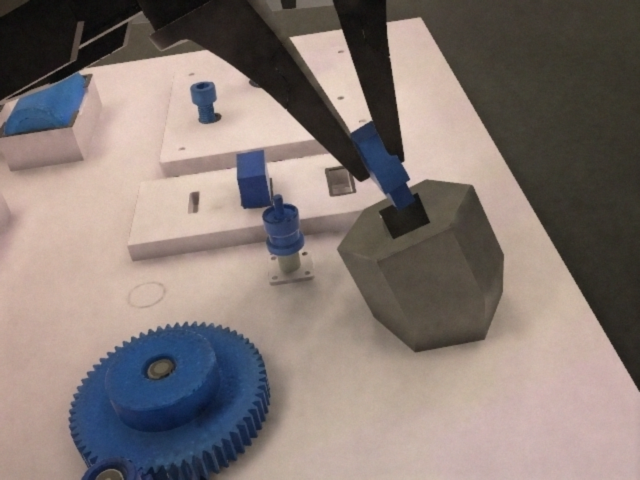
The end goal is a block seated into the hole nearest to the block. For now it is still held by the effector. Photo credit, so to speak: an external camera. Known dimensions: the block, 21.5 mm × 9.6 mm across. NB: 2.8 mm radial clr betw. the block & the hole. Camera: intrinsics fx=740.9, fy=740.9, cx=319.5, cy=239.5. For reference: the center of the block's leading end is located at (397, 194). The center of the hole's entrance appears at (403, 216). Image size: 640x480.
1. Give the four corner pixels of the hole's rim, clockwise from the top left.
(378, 211), (417, 192), (430, 222), (387, 242)

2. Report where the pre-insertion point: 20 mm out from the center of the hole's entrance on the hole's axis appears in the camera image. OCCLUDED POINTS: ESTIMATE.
(378, 166)

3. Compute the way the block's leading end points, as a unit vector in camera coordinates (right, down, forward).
[0.45, 0.72, 0.52]

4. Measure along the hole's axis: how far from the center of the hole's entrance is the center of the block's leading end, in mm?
5.9 mm

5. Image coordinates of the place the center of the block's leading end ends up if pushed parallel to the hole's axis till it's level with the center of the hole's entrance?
(404, 209)

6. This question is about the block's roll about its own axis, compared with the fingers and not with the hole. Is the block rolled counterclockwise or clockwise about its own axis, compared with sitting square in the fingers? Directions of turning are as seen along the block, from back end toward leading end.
counterclockwise

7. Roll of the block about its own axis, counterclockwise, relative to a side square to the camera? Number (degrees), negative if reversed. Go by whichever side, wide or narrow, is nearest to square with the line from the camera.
8

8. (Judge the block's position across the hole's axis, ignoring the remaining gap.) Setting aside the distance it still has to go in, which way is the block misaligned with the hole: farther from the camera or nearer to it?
Farther

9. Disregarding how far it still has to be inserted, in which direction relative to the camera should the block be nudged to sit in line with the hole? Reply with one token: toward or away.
toward

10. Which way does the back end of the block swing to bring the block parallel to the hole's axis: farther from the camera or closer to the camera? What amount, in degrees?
farther, 10 degrees

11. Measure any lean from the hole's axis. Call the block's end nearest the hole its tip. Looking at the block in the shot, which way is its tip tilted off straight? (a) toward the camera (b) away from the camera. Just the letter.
b

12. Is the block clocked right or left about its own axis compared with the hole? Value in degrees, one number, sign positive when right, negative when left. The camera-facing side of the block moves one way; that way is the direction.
10
